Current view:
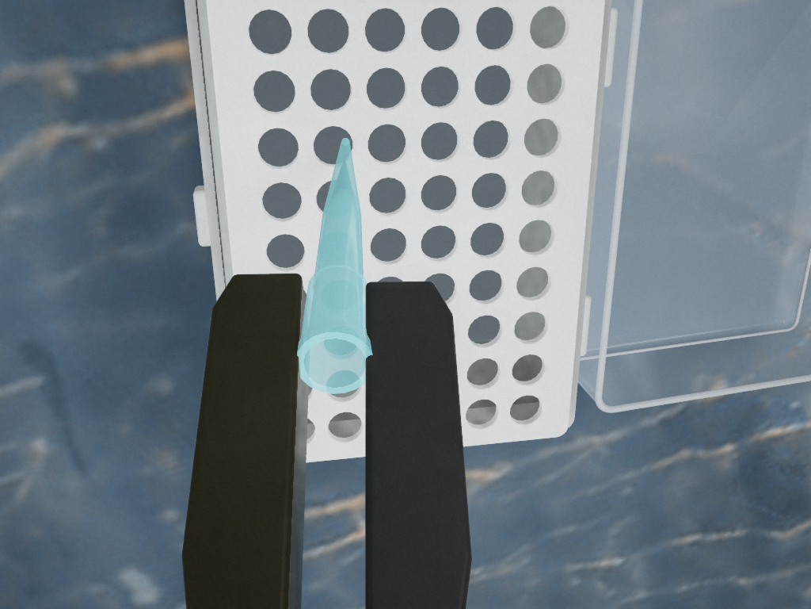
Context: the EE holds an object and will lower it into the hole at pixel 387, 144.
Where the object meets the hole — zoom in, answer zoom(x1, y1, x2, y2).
zoom(260, 50, 460, 250)
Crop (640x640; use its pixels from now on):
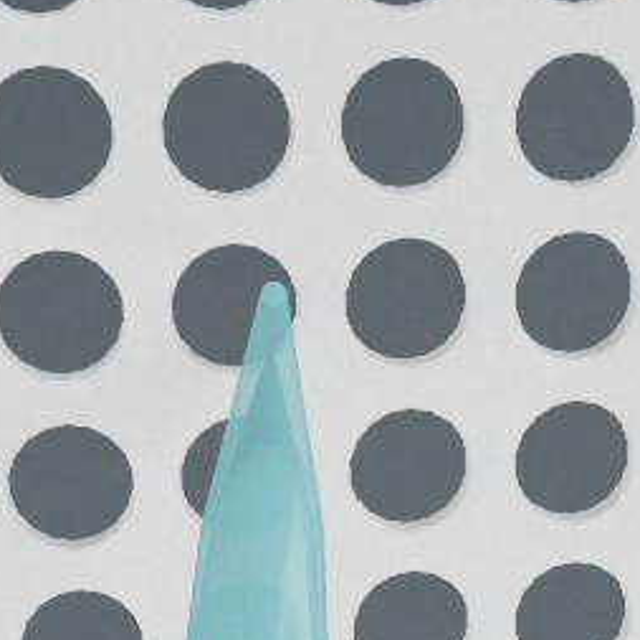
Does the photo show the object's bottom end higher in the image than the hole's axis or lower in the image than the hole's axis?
higher
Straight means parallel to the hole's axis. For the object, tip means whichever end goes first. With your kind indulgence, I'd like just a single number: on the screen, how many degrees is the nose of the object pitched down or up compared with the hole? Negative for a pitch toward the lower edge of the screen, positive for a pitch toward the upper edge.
+11.1°
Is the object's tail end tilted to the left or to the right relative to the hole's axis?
left
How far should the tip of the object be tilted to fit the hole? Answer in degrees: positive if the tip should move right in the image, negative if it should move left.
-6.9°
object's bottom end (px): [273, 294]
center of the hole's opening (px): [408, 302]
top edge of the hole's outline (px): [408, 238]
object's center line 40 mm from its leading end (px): [258, 616]
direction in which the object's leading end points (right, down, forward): [-0.05, -0.55, 0.83]
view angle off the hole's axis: 13.6°
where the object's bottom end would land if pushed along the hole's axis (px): [273, 293]
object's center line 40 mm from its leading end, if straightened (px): [359, 456]
